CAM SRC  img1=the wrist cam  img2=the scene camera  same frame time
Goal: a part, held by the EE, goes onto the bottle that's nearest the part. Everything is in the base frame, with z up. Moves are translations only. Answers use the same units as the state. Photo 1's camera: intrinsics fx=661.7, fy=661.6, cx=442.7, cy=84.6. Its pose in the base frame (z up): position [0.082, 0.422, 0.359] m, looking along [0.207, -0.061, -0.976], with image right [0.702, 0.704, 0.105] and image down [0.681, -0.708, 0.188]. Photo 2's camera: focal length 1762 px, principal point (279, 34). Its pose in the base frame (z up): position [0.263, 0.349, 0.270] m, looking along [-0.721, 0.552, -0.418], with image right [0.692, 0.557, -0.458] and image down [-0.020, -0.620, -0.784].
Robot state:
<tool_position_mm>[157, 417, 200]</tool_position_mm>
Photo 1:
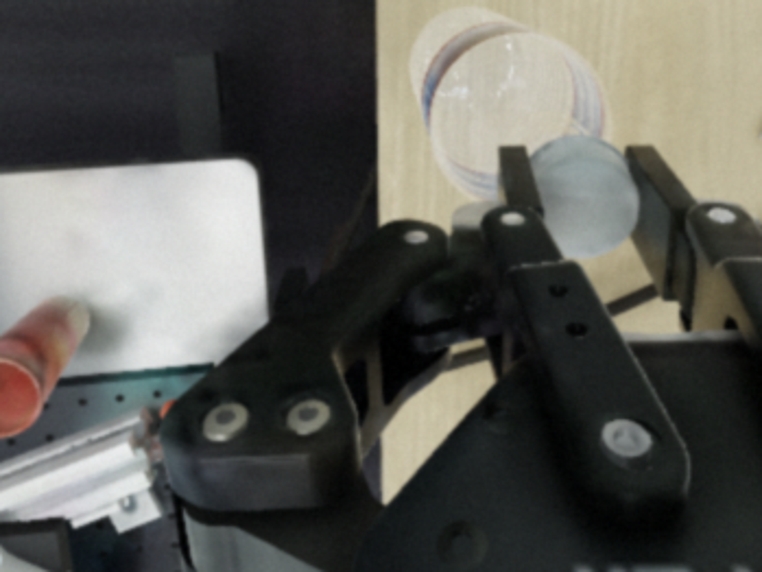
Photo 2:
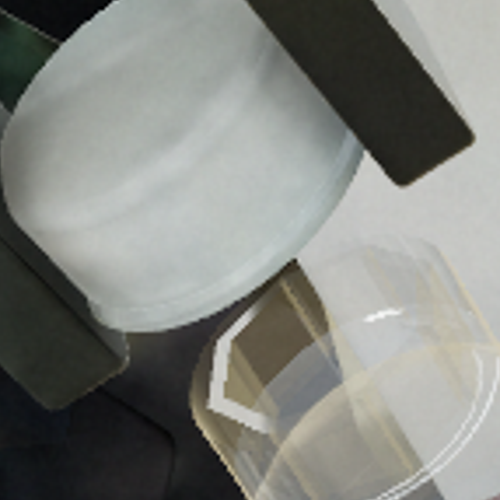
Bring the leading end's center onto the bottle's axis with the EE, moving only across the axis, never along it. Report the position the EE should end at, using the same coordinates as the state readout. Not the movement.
[157, 417, 200]

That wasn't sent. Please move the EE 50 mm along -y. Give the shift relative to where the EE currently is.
[0, -50, 0]
